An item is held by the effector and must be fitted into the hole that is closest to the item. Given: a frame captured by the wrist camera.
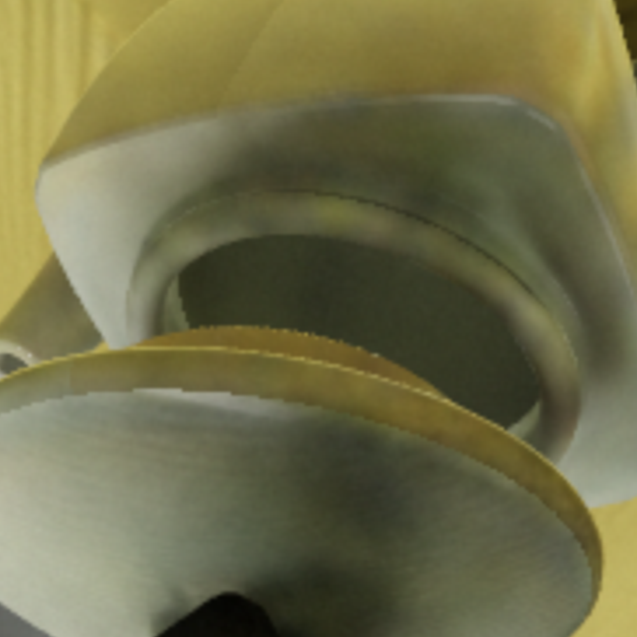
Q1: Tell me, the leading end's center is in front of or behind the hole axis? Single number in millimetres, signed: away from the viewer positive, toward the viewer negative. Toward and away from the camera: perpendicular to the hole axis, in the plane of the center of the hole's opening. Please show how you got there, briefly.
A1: Leading end at (275, 458), hole at (339, 390)
Gap along the axis ≈ 14.6 mm
Pushed straight in, it lands at (320, 336)
Its miss has a component of 43.9 px toward the viewer
Scale that way ≈ 6.25 px/mm
Offset = 43.9 / 6.25 = 7.0 mm
Final answer: -7.0
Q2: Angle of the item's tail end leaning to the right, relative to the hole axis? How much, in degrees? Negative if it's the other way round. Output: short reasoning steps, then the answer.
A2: Leading end at (275, 458)
10 mm back along its center line: (258, 559)
If it were straight, that would be at (239, 554)
The difference has a component of 19.6 px to the right
At about 12.23 px/mm, that's 19.6 / 12.23 = 1.6 mm
Its tail end leans asin(1.6 / 10) = 9° that way, so its leading end points to the left
Final answer: 9
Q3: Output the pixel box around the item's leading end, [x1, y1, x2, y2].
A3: [71, 321, 486, 557]
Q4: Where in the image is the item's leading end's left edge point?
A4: (70, 412)
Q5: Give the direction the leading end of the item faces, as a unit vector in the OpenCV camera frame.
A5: [0.11, -0.73, 0.67]
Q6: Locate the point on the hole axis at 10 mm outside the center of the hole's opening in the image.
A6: (312, 469)
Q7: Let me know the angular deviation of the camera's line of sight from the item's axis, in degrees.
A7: 58°
